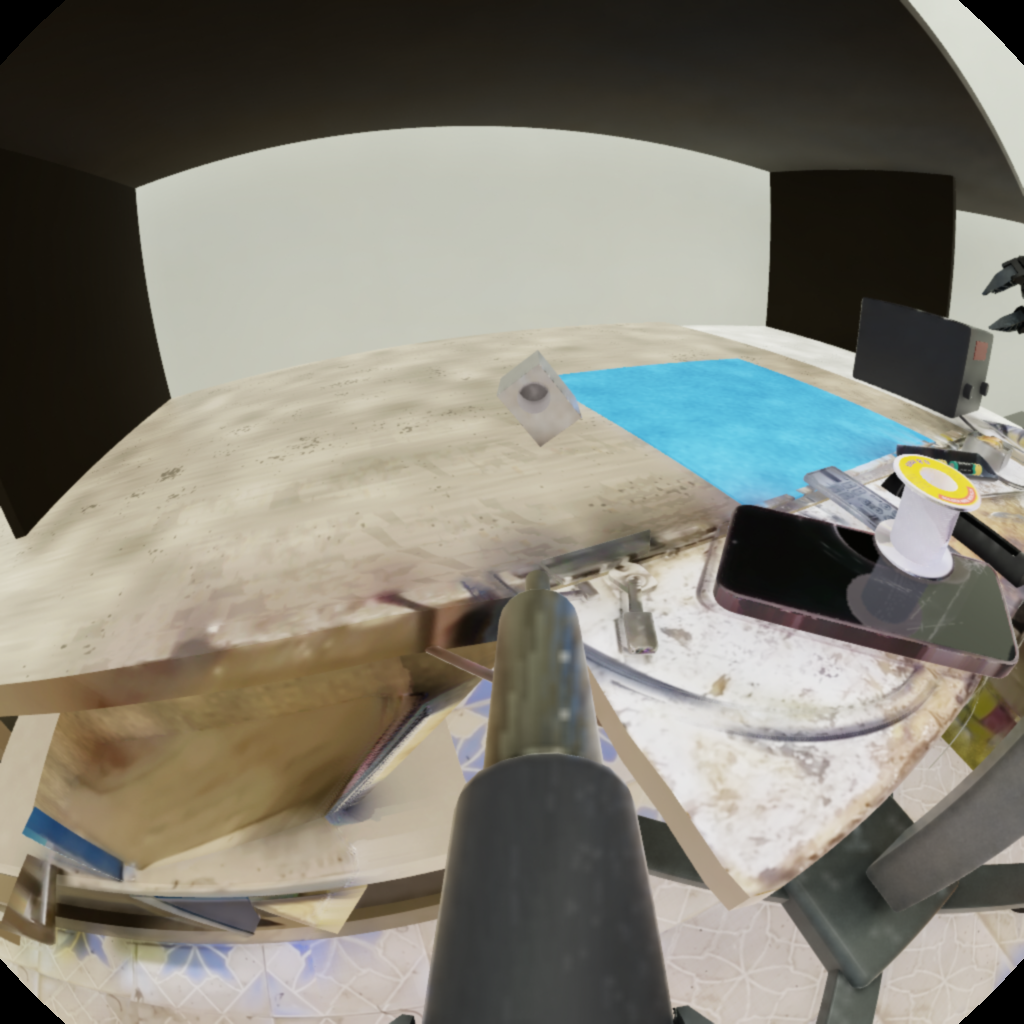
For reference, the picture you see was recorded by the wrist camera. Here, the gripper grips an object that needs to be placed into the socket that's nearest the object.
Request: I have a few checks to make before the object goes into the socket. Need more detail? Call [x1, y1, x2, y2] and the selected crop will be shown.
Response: [110, 200, 700, 790]
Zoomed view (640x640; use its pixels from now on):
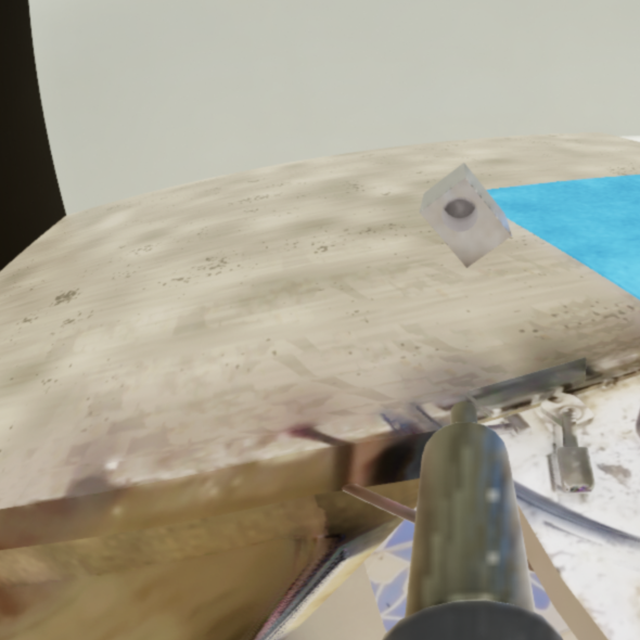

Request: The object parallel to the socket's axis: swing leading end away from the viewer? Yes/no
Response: No

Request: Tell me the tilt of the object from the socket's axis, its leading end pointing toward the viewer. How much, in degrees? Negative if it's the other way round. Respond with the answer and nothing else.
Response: -12.5

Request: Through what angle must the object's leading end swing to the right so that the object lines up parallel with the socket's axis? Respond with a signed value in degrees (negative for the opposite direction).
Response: 0.7

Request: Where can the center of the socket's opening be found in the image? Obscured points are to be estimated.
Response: [459, 214]

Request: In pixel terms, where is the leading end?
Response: [463, 412]

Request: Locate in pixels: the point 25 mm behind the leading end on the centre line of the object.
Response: [465, 455]

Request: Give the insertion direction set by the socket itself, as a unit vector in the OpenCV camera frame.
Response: [0.04, -0.51, 0.86]

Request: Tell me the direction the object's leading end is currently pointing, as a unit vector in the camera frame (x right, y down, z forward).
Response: [0.03, -0.31, 0.95]

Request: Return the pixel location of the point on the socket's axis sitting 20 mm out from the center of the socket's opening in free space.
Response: [459, 223]

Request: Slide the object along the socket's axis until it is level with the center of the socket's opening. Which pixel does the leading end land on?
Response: [460, 214]

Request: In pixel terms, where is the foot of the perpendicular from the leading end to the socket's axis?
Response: [462, 412]

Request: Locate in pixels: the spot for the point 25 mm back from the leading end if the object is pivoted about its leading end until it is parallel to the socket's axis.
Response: [464, 472]
